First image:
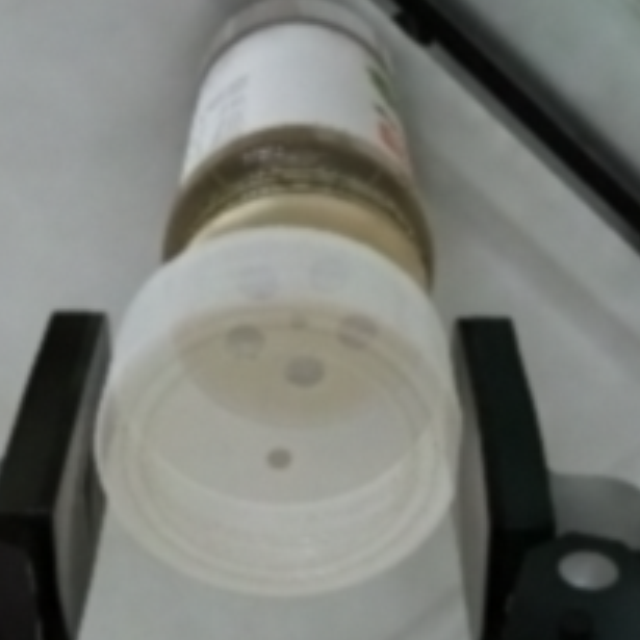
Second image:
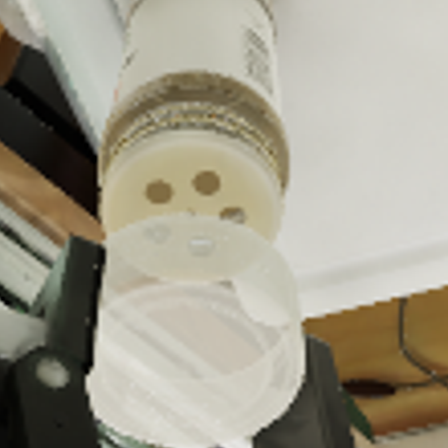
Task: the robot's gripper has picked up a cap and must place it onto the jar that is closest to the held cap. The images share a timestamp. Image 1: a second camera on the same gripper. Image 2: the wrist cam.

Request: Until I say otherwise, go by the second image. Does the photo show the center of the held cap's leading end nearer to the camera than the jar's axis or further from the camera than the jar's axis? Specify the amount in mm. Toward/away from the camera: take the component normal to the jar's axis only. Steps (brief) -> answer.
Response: The second image: leading end at (187, 304), jar at (191, 216)
The first image: leading end at (281, 377), jar at (298, 322)
Let g be the gap along the axis, d the offset away from the second image's camera, and s the offset to the right in the second image
s ≈ -0.1 mm
In the second image it looks 17.4 mm out along the axis: 0.59 g + 0.81 d = 17.4
In the first image it looks 7.1 mm out along the axis: 0.49 g - 0.78 d + 0.38 s = 7.1
Solving: g = 22.6 mm, d = 5.0 mm
So: 5.0 mm further
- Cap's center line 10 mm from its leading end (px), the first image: (280, 421)
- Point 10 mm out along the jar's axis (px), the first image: (298, 357)
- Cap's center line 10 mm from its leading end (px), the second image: (186, 338)
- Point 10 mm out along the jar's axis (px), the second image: (190, 244)
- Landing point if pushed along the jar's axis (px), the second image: (190, 234)
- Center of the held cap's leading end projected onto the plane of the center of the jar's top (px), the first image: (283, 295)
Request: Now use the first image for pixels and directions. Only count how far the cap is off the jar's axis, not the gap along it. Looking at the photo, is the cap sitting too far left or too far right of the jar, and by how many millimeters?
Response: Too far left, 2.2 mm
